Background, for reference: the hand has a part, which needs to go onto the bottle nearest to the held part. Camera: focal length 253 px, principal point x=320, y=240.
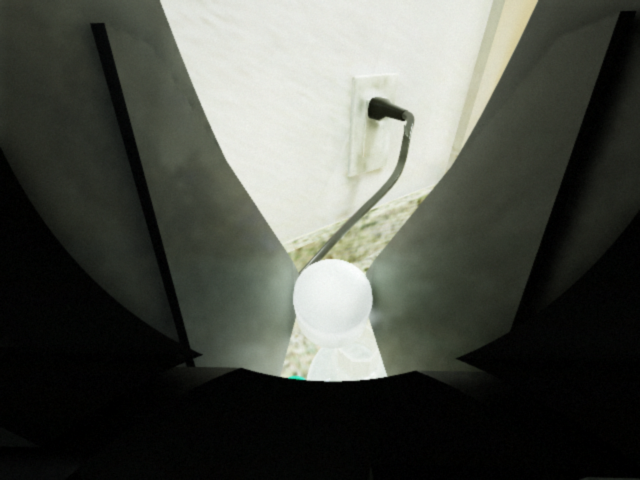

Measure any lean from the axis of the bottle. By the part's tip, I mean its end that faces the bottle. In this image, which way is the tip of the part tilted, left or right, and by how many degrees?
Left, 2 degrees

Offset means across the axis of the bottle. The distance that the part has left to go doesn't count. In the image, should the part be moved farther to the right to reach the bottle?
Yes

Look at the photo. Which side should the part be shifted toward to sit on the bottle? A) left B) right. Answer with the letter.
B

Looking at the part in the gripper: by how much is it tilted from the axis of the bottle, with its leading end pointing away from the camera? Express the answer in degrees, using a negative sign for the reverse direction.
18

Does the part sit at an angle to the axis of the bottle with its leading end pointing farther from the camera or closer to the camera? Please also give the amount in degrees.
Farther, 18°

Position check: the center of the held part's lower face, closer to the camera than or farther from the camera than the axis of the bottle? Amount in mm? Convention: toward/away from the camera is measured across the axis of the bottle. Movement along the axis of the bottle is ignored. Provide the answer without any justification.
Closer, 12.1 mm

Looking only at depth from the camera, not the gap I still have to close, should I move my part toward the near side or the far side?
Toward the far side.

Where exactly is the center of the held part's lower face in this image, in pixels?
x=331, y=311

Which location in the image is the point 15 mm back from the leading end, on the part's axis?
x=332, y=296

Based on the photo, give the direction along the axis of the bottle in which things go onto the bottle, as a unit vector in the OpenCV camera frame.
[0.02, 0.81, 0.59]

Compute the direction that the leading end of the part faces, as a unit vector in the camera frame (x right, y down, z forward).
[0.02, 0.59, 0.81]

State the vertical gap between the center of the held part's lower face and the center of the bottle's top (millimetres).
37.4 mm

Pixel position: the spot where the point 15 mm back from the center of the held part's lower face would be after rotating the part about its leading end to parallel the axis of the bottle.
x=332, y=285

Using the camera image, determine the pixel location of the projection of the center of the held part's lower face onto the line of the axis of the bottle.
x=364, y=292

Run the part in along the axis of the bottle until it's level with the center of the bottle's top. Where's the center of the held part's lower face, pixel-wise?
x=331, y=360
